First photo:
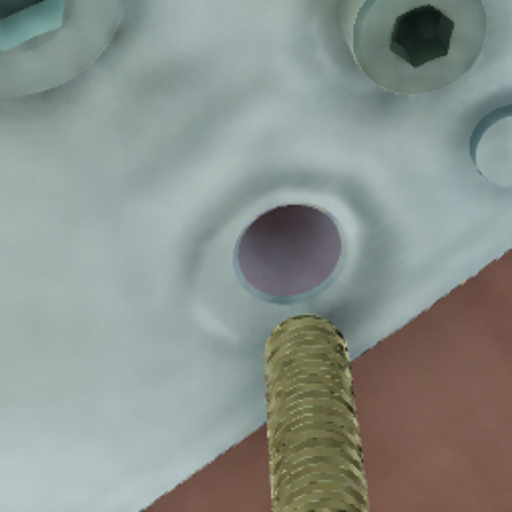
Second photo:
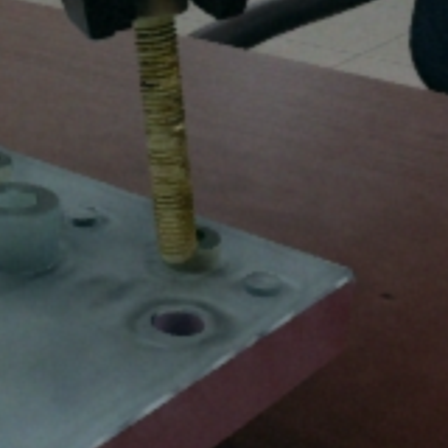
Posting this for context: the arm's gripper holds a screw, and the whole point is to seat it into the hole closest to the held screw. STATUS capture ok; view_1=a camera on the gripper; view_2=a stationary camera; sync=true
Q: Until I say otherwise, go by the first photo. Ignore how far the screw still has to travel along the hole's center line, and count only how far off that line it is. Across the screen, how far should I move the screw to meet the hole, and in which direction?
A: 1 mm to the right
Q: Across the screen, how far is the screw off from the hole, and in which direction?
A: 1 mm to the left
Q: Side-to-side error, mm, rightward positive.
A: -1 mm
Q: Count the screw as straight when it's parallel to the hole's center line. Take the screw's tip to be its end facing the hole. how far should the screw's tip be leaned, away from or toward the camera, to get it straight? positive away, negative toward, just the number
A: -7.2°
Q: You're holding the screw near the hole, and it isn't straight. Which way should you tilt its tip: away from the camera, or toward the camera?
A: toward
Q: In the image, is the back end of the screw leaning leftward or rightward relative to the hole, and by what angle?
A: Leftward, 5.9°
